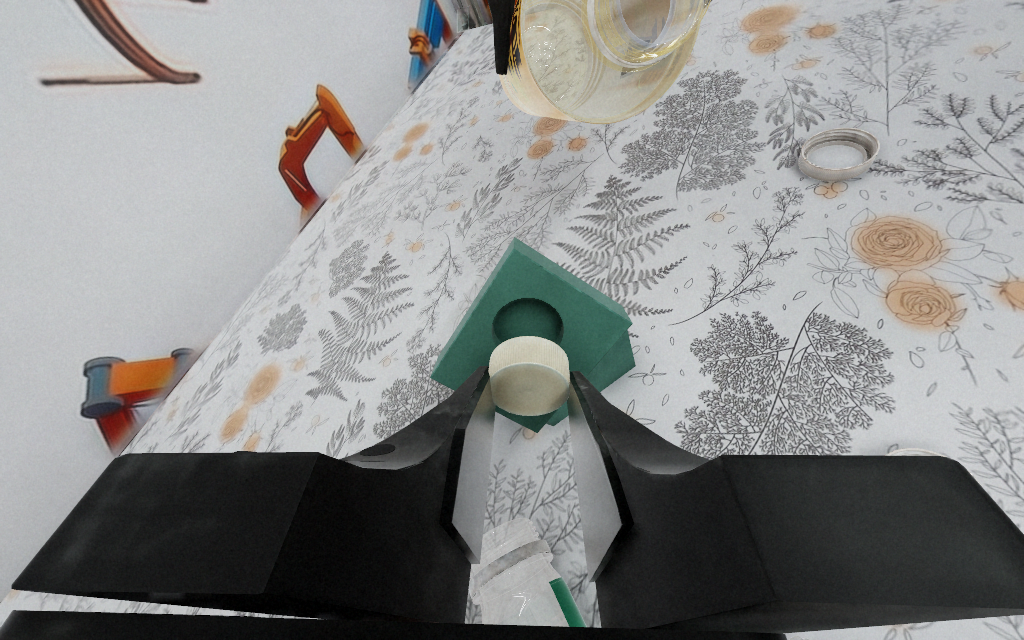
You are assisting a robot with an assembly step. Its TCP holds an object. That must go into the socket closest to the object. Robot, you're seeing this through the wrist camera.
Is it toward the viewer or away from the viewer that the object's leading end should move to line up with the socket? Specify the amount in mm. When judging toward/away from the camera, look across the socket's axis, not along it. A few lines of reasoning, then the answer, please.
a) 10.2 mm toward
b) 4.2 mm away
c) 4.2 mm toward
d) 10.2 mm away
Leading end at (528,364), socket at (527,331)
Gap along the axis ≈ 20.1 mm
Pushed straight in, it lands at (528,339)
Its miss has a component of 8.5 px away from the viewer
Scale that way ≈ 2.04 px/mm
Offset = 8.5 / 2.04 = 4.2 mm
=> c
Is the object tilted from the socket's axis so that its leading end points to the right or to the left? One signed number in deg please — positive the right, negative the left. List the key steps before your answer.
Leading end at (528,364)
10 mm back along its center line: (528,384)
If it were straight, that would be at (529,379)
The difference has a component of 1.1 px to the left
At about 2.74 px/mm, that's 1.1 / 2.74 = 0.4 mm
Its back end leans asin(0.4 / 10) = 2° that way, so its leading end points to the right
=> 2
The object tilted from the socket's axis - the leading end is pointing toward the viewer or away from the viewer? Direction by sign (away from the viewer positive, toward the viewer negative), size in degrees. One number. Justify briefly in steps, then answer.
If it were straight, the object would be seen about 32° from end-on
It's seen about 47° from end-on
Its back end leans 47 - 32 = 15° away from the viewer, so its leading end points toward the viewer
=> -15
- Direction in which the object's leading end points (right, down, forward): [0.05, -0.65, 0.76]
